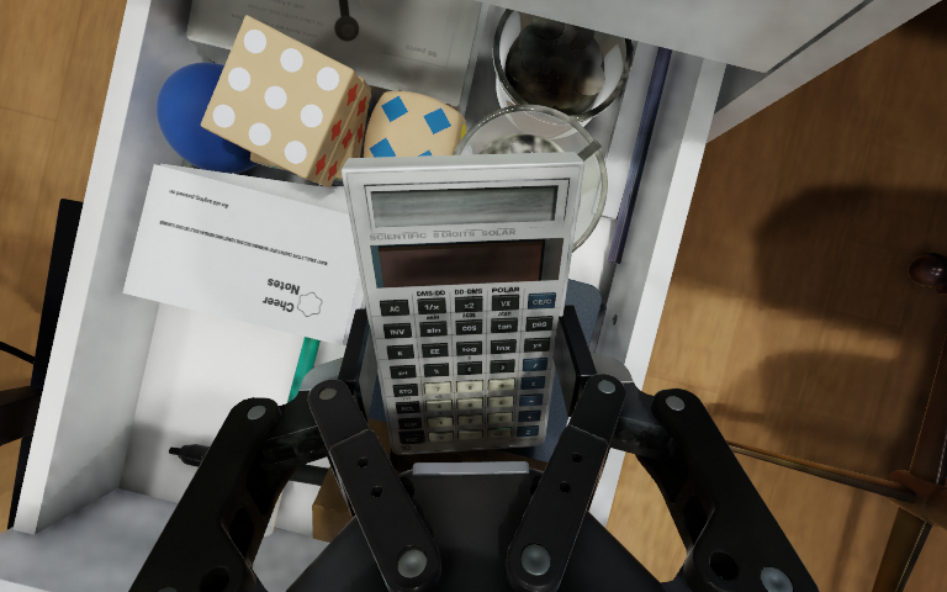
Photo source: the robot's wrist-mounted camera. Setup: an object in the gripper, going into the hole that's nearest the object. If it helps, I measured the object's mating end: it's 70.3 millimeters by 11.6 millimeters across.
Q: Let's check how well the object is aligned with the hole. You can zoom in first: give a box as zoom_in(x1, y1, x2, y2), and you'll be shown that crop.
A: zoom_in(230, 40, 750, 560)
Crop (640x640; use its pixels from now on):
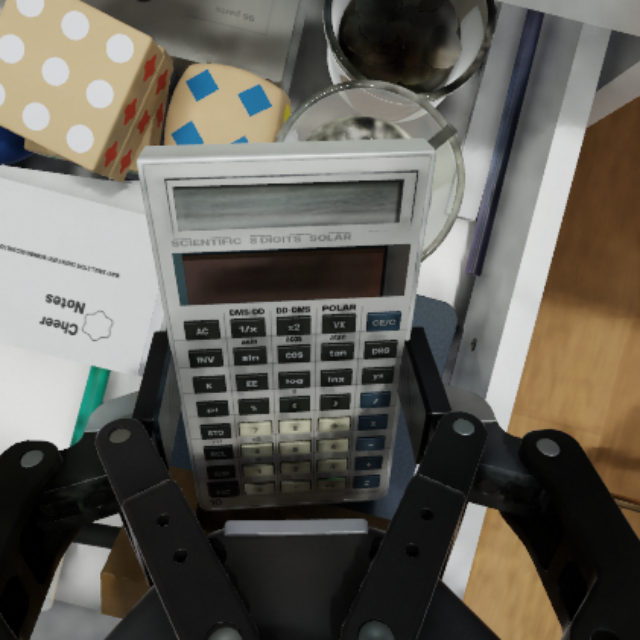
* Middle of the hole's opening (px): (289, 531)
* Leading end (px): (293, 494)
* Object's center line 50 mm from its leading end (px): (291, 400)
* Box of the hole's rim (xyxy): [187, 490, 386, 574]
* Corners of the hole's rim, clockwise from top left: (199, 490), (386, 536), (386, 574), (187, 525)
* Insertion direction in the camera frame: [-0.20, 0.79, 0.58]
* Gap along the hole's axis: 7.3 mm
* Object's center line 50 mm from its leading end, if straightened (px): (322, 403)
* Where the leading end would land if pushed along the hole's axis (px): (289, 505)

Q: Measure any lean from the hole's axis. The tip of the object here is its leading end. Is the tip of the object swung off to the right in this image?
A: Yes.

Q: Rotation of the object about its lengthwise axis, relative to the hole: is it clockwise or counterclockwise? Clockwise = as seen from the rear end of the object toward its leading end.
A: Counterclockwise

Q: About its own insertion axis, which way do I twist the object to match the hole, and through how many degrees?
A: Clockwise, through 12.3 degrees.

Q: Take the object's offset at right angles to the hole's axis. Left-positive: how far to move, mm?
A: -3.1 mm

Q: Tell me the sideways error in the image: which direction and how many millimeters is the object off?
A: Left, 3.1 mm

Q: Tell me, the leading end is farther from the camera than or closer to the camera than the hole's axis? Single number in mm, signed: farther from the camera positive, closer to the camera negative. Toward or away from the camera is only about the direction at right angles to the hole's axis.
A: 10.8

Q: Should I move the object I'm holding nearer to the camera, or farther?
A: I should move it nearer.
